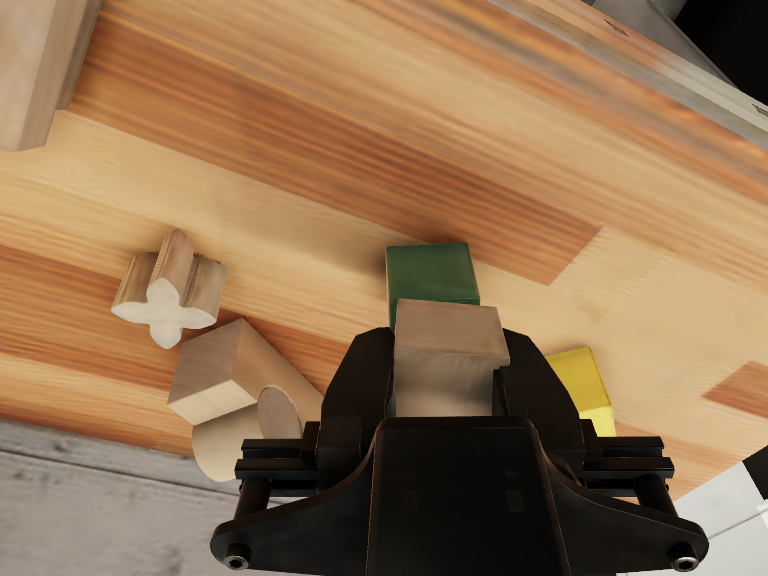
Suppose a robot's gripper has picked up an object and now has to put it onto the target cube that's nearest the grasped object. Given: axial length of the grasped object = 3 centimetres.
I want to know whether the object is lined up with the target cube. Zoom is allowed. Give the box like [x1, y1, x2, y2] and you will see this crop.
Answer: [320, 210, 570, 460]
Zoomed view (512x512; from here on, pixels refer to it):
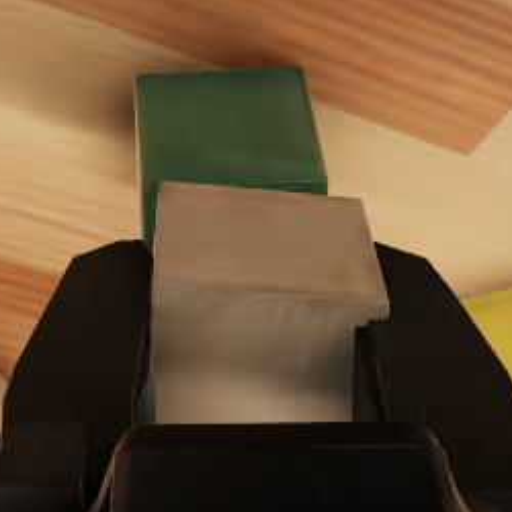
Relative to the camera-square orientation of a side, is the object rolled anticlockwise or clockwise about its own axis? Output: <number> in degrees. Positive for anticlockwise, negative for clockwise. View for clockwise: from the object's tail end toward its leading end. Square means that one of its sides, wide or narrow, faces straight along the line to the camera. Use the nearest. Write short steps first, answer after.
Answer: Across its leading end, its midline runs from (151, 263) to (347, 281)
Square to the camera, that would run from (151, 279) to (348, 265)
So it's rolled about 11° clockwise
Answer: -11
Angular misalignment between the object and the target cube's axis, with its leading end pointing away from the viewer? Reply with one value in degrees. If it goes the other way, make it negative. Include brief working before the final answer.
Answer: If it were straight, the object would be seen about 50° from end-on
It's seen about 30° from end-on
Its tail end leans 50 - 30 = 20° toward the viewer, so its leading end points away from the viewer
Answer: 20
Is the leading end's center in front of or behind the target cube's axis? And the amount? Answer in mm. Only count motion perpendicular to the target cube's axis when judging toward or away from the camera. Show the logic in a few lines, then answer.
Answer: Leading end at (249, 272), target cube at (233, 251)
Gap along the axis ≈ 8.8 mm
Pushed straight on, it lands at (243, 229)
Its miss has a component of 20.2 px toward the viewer
Scale that way ≈ 4.24 px/mm
Offset = 20.2 / 4.24 = 4.8 mm
Answer: 4.8 mm in front
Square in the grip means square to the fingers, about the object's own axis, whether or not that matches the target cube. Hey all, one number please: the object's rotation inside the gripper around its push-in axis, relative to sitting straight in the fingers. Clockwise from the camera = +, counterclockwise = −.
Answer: 7°
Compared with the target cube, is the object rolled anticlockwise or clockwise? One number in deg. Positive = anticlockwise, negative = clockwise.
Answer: -6
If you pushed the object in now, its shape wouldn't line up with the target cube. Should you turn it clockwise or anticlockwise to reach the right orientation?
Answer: Turn it anticlockwise.
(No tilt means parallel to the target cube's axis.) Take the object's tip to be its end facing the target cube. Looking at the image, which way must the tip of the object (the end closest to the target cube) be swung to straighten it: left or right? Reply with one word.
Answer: left
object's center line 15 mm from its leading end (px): (253, 326)
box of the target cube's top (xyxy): [141, 182, 331, 313]
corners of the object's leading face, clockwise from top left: (160, 177), (362, 195), (333, 361), (144, 344)
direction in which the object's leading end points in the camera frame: [0.05, -0.42, 0.91]
